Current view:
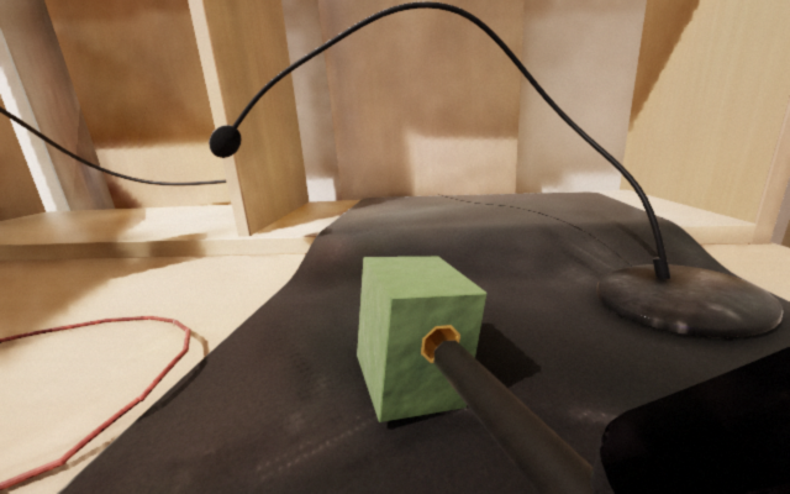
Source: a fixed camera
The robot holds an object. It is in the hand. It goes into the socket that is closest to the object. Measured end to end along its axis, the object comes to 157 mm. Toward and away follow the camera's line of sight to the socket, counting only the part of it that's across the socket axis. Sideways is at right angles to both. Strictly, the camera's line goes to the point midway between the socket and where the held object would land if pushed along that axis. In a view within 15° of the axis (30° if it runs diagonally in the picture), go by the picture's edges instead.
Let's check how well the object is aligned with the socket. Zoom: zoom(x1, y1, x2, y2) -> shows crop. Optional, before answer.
zoom(370, 290, 570, 490)
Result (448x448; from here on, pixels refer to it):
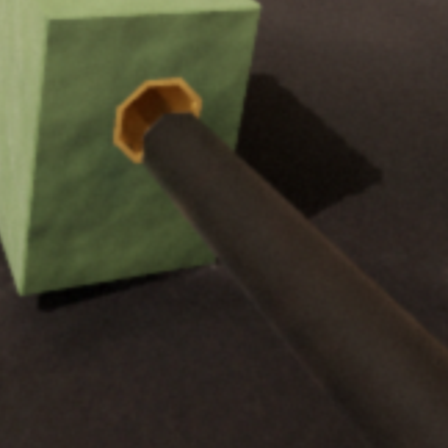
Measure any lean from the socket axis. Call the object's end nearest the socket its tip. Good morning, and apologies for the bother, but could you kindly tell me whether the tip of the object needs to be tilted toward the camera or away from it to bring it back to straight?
Toward
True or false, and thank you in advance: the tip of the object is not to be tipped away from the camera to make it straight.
True
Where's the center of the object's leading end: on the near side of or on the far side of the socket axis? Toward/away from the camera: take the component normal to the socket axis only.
Far side
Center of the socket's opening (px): (158, 120)
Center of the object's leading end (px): (172, 142)
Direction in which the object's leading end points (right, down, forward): [-0.27, -0.14, 0.95]
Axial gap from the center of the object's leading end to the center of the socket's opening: 3.4 mm
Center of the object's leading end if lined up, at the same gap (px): (165, 130)
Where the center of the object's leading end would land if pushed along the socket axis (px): (164, 133)
